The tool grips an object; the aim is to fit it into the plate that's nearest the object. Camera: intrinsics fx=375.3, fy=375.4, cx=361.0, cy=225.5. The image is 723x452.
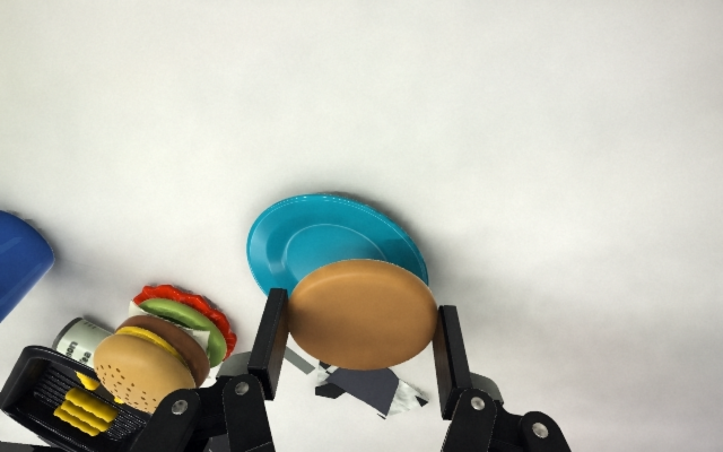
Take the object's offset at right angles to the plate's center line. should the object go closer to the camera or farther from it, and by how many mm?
farther from the camera, 16 mm
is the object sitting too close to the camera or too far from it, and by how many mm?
too close to the camera, 16 mm
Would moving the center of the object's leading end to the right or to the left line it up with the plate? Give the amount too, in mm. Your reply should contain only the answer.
Left, 19 mm
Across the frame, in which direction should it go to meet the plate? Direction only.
left
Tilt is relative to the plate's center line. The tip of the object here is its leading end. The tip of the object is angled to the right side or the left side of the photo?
It is angled to the left side.
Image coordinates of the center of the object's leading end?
[362, 310]
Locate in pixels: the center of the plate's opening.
[332, 276]
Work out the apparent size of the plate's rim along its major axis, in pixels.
170 px
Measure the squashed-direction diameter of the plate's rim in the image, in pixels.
118 px
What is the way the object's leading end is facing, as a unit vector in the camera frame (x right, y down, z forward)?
[0.02, -0.59, 0.81]
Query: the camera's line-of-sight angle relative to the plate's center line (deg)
47°
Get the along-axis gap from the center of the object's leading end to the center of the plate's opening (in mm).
29 mm
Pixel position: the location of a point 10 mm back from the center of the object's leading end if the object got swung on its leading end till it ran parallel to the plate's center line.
[357, 328]
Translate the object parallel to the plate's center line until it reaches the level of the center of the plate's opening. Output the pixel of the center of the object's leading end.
[374, 268]
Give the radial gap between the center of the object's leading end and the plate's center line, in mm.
25 mm
